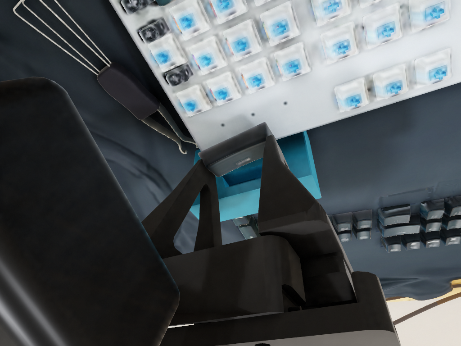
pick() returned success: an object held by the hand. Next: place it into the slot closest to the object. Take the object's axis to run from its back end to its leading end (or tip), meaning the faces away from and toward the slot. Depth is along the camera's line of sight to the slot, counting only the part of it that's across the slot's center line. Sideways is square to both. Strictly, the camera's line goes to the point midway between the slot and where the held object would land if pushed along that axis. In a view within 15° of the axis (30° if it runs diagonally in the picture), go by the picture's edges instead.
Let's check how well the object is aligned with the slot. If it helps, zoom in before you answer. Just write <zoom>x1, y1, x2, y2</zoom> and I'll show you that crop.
<zoom>190, 90, 340, 240</zoom>
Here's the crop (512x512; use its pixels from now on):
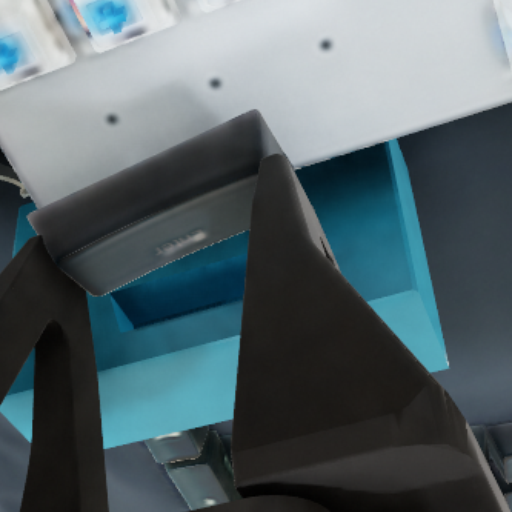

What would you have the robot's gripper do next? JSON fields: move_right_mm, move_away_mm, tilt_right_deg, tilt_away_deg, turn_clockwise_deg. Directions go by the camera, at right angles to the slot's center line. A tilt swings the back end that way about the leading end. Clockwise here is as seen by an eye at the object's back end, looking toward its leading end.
{"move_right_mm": -0.3, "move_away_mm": 5.9, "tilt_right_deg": 5, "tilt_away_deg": 10, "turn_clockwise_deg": 7}

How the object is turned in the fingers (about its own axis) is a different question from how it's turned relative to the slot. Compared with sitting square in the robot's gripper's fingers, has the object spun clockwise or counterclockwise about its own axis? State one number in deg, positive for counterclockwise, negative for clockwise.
6.8
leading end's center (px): (188, 240)
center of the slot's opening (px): (214, 284)
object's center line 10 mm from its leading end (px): (163, 211)
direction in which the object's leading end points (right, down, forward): [0.44, 0.45, 0.78]
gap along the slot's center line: 18 mm
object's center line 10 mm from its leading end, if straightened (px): (164, 201)
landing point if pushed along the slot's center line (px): (227, 303)
